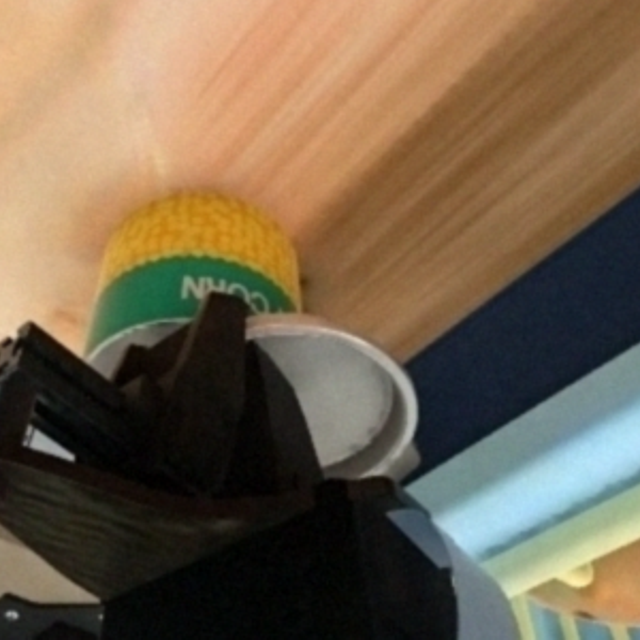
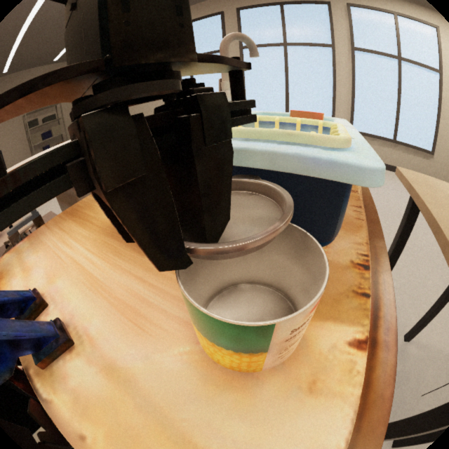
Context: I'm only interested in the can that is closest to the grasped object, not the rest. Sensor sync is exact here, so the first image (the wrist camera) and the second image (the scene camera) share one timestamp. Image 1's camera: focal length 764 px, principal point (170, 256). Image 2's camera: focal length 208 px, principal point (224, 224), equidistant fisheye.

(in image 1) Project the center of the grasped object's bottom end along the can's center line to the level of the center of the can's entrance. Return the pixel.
(281, 385)
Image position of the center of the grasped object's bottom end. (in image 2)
(224, 219)
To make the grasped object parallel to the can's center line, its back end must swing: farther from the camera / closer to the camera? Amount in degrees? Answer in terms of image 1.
Farther, 4°
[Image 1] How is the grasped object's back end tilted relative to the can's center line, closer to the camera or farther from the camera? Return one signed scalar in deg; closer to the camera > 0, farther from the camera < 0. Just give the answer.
4
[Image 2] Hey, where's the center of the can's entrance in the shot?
(252, 255)
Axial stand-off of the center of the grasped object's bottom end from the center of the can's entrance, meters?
0.0034 m
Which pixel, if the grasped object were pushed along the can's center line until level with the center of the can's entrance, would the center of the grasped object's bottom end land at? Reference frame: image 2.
(224, 225)
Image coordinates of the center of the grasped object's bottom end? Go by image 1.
(281, 396)
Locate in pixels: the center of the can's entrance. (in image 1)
(190, 402)
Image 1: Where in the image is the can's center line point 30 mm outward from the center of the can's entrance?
(183, 505)
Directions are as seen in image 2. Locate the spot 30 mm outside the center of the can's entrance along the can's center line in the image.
(253, 182)
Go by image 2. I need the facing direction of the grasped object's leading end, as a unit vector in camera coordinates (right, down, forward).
[0.13, 0.83, 0.54]
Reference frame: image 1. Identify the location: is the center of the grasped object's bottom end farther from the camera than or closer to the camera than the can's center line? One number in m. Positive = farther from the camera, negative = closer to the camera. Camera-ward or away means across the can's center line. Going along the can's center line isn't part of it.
-0.0076
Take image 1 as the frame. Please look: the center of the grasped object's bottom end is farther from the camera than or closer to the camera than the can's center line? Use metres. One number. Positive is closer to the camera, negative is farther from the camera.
0.0076
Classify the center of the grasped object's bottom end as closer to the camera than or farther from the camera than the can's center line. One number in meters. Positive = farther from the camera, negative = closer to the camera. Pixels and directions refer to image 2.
0.0212
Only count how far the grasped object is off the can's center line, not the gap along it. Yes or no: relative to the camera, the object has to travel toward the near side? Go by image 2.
Yes
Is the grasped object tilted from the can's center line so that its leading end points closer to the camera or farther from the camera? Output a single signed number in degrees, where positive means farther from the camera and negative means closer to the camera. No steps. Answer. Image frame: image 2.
-1
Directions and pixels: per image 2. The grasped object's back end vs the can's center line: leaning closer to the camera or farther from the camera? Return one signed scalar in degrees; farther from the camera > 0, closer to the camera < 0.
1
